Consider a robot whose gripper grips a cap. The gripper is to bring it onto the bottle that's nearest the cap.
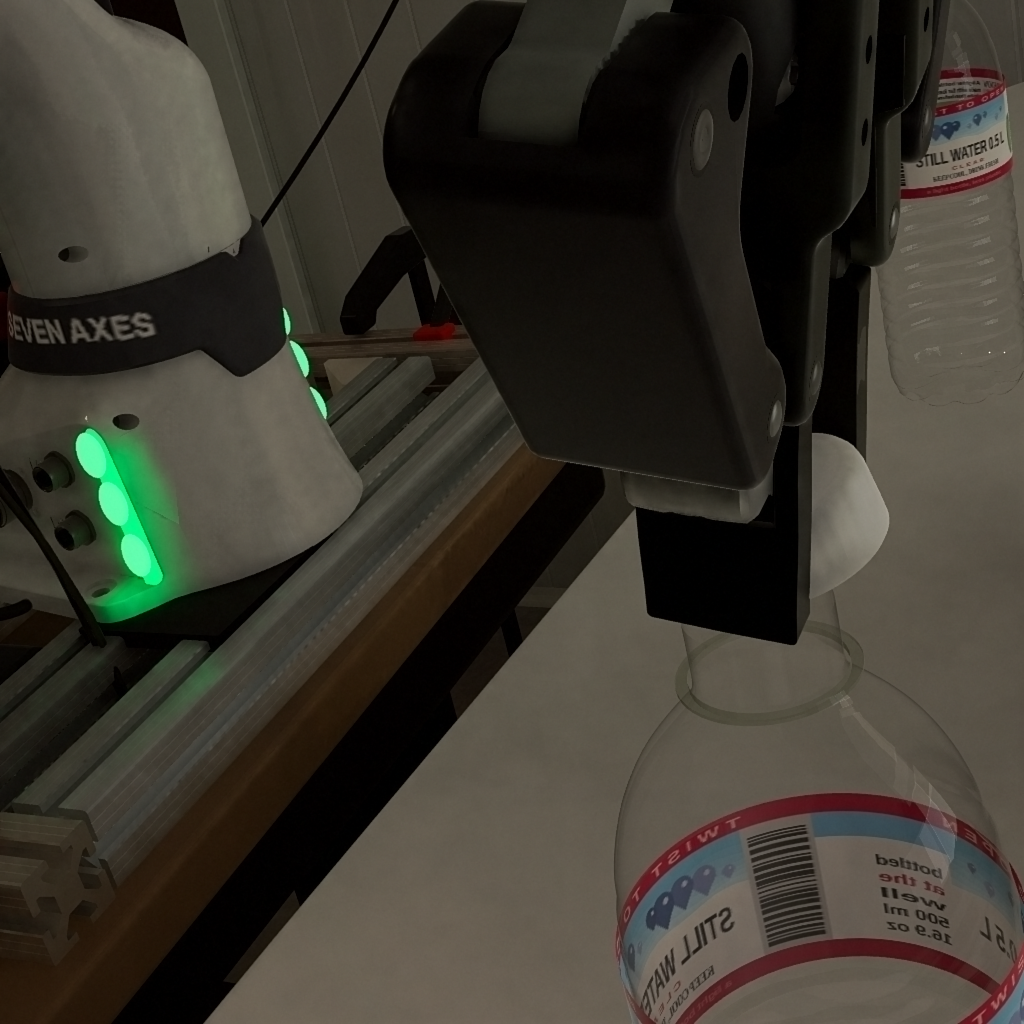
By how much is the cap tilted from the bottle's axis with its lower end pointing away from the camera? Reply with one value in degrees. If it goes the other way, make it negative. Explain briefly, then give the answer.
If it were straight, the cap would be seen about 62° from end-on
It's seen about 60° from end-on
Its upper end leans 62 - 60 = 2° closer to the camera, so its lower end points farther from the camera
Answer: +2

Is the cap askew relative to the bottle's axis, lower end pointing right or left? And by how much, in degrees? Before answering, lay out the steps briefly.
Lower end at (795, 550)
10 mm back along its center line: (769, 494)
If it were straight, that would be at (784, 489)
The difference has a component of 15.7 px left
At about 7.16 px/mm, that's 15.7 / 7.16 = 2.2 mm
Its upper end leans asin(2.2 / 10) = 13° that way, so its lower end points right
Answer: right, 13°

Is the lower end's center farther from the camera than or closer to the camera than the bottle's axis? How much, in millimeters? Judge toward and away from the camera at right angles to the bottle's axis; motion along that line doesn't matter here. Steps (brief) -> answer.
Lower end at (795, 550), bottle at (756, 607)
Gap along the axis ≈ 6.0 mm
Pushed straight on, it lands at (801, 586)
Its miss has a component of 12.6 px farther from the camera
Scale that way ≈ 3.39 px/mm
Offset = 12.6 / 3.39 = 3.7 mm
Answer: farther, 3.7 mm

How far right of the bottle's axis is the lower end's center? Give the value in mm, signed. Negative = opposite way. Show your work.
Lower end at (795, 550), bottle at (756, 607)
Gap along the axis ≈ 6.0 mm
Pushed straight on, it lands at (801, 586)
Its miss has a component of 47.8 px right
Scale that way ≈ 6.99 px/mm
Offset = 47.8 / 6.99 = 6.8 mm
Answer: +6.8
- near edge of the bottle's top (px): (762, 647)
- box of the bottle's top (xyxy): [679, 568, 835, 649]
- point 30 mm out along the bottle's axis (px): (721, 418)
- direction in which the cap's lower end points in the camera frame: [0.43, 0.80, 0.42]
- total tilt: 13°
